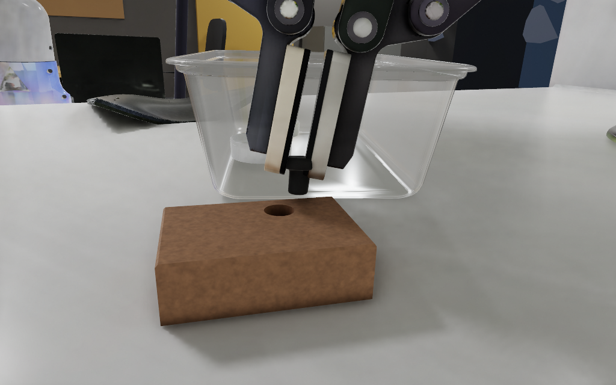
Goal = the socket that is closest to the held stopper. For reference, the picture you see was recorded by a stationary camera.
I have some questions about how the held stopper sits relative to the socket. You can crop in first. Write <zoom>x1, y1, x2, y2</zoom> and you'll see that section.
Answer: <zoom>230, 130, 340, 240</zoom>
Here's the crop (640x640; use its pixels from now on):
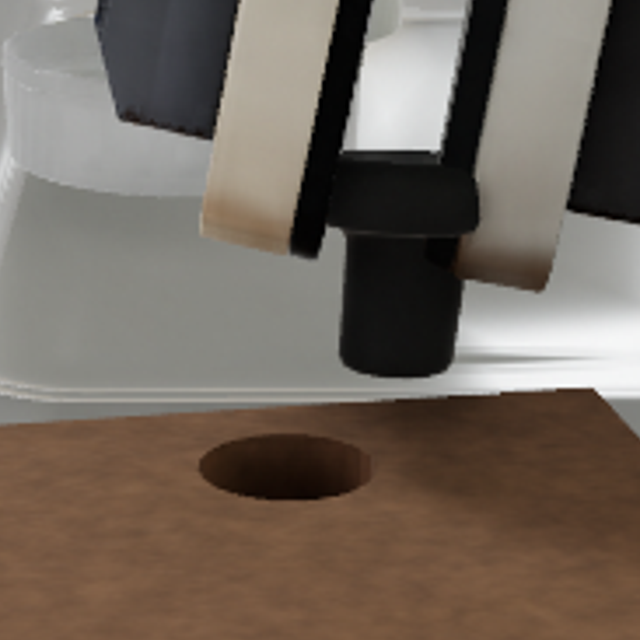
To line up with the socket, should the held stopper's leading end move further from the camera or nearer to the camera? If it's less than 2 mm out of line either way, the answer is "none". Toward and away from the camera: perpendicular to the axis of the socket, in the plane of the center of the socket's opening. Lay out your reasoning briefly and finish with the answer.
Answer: Bottom at (394, 372), socket at (288, 466)
Gap along the axis ≈ 2.6 mm
Pushed straight in, it lands at (393, 419)
Its miss has a component of 47.9 px further from the camera
Scale that way ≈ 7.11 px/mm
Offset = 47.9 / 7.11 = 6.7 mm
Answer: Nearer
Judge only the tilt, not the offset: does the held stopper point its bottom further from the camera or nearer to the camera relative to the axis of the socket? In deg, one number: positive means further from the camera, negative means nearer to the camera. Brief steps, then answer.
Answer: If it were straight, the held stopper would be seen about 71° from end-on
It's seen about 79° from end-on
Its tail end leans 79 - 71 = 8° further from the camera, so its bottom points nearer to the camera
Answer: -8
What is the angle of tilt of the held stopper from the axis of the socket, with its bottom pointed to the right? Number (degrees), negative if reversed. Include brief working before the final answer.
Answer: Bottom at (394, 372)
10 mm back along its center line: (412, 180)
If it were straight, that would be at (398, 184)
The difference has a component of 14.4 px to the right
At about 19.77 px/mm, that's 14.4 / 19.77 = 0.7 mm
Its tail end leans asin(0.7 / 10) = 4° that way, so its bottom points to the left
Answer: -4
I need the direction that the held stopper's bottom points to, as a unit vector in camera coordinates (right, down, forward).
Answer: [-0.09, 0.98, 0.19]
